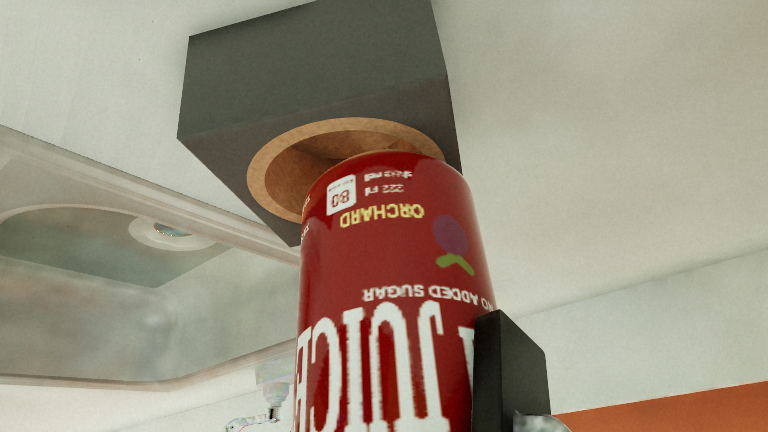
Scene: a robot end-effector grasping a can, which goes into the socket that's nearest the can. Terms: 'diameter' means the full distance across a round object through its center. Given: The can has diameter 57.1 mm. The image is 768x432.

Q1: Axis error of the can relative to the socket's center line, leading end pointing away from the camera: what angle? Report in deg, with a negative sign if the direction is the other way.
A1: 8
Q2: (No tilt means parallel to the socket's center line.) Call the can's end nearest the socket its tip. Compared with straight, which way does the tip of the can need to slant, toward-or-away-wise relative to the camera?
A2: Toward the camera
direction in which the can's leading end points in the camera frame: [-0.06, -0.81, 0.59]
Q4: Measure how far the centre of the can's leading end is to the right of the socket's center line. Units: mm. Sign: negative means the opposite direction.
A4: 12.8
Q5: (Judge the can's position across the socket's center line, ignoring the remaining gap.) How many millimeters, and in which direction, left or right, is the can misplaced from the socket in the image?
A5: 12.8 mm, right
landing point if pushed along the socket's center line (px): (384, 177)
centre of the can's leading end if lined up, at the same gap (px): (350, 201)
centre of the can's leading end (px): (387, 196)
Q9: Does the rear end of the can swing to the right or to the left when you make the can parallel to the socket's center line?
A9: right
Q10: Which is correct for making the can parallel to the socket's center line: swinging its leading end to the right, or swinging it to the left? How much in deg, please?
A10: left, 2°
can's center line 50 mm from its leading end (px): (398, 335)
